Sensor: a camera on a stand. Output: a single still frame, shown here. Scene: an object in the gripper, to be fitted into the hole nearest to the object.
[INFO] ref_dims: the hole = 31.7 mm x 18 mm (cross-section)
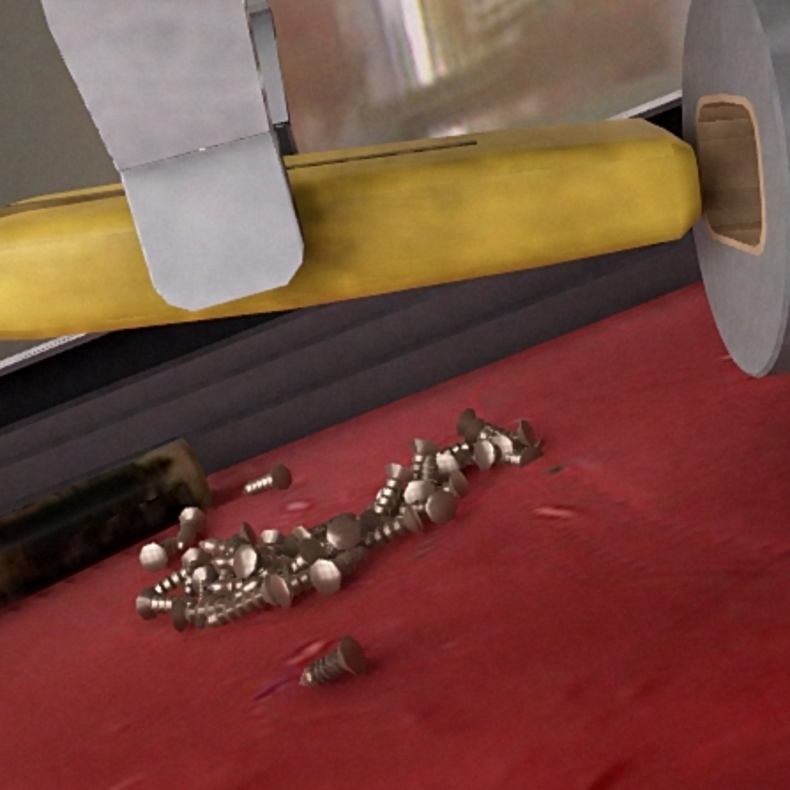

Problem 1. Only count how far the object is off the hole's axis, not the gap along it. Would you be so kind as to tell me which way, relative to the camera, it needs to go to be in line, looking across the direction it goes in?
Toward the camera

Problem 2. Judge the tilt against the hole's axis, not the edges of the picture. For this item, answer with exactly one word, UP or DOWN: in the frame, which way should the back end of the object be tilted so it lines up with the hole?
UP

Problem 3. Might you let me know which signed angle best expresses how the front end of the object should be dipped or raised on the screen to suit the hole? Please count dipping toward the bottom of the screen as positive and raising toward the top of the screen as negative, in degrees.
+3°

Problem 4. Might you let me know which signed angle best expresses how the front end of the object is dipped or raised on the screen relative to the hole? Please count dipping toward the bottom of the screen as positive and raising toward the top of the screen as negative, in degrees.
-3°
